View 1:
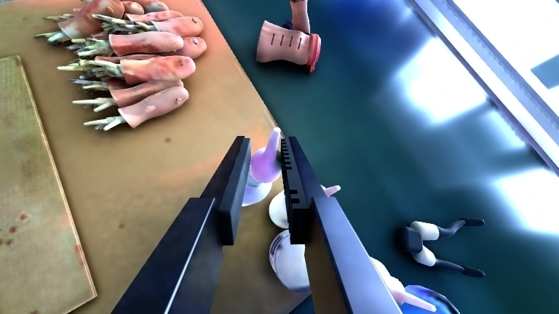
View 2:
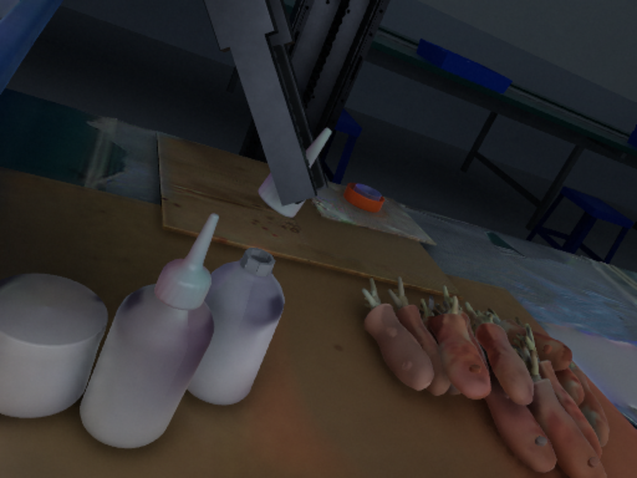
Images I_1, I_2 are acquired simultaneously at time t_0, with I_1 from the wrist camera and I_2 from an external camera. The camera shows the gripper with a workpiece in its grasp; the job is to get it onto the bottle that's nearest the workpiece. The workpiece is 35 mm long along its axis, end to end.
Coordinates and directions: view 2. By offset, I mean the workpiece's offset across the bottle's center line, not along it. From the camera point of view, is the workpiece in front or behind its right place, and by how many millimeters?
In front, 4 mm
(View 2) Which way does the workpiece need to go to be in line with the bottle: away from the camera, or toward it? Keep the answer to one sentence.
It needs to go away from the camera.
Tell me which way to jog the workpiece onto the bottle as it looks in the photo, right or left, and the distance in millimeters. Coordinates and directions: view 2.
Right, 2 millimeters
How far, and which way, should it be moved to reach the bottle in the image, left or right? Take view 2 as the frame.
2 mm right
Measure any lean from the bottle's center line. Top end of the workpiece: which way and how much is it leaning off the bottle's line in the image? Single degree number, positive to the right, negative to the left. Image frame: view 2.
13°
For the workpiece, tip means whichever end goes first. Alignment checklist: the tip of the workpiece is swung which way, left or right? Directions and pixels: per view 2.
left
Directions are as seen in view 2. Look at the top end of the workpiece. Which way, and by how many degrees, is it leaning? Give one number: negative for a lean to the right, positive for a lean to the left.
-13°
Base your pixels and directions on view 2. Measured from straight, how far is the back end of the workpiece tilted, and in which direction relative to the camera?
2°, toward the camera
